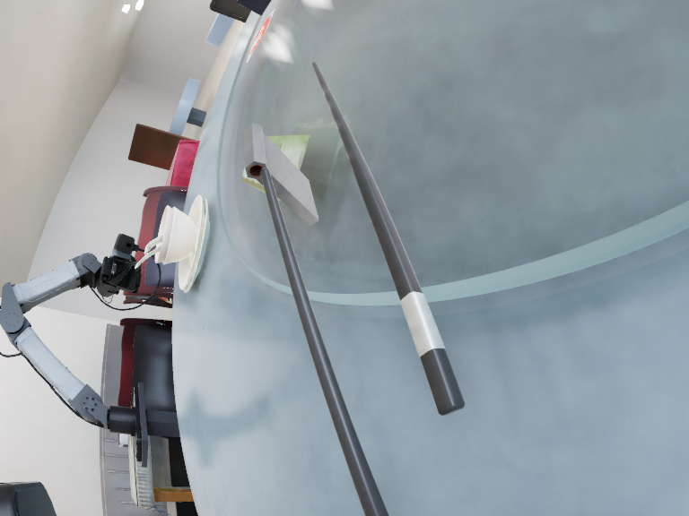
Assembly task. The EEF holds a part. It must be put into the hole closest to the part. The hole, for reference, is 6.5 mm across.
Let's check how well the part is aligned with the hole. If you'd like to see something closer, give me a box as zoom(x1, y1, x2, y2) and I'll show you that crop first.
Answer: zoom(200, 120, 300, 220)
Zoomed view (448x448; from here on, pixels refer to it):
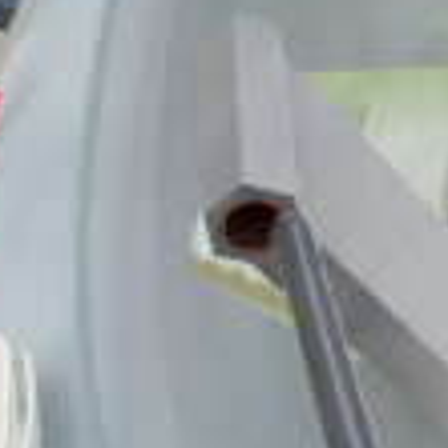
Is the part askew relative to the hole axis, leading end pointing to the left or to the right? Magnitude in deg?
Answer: left, 7°
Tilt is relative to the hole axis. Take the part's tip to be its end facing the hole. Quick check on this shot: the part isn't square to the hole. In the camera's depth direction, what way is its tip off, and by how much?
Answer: Toward the camera, 10°
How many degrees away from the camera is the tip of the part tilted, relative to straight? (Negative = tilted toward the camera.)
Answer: -10°
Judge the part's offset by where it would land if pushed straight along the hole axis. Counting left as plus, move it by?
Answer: 4 mm
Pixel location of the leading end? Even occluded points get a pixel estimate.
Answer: (288, 222)
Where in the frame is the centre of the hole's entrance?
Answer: (253, 226)
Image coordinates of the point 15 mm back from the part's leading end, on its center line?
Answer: (316, 324)
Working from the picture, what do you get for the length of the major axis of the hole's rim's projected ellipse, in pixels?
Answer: 60 px
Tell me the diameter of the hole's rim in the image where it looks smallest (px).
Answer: 47 px
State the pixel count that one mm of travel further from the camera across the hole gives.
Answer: 7.3
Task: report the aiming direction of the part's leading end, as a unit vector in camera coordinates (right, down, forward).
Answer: [-0.32, -0.84, 0.44]
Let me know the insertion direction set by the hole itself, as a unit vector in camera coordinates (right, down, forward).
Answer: [-0.23, -0.77, 0.60]
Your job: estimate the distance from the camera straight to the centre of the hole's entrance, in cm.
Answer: 17.5 cm
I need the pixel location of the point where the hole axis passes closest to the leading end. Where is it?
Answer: (254, 232)
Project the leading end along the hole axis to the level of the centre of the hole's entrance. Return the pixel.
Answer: (287, 215)
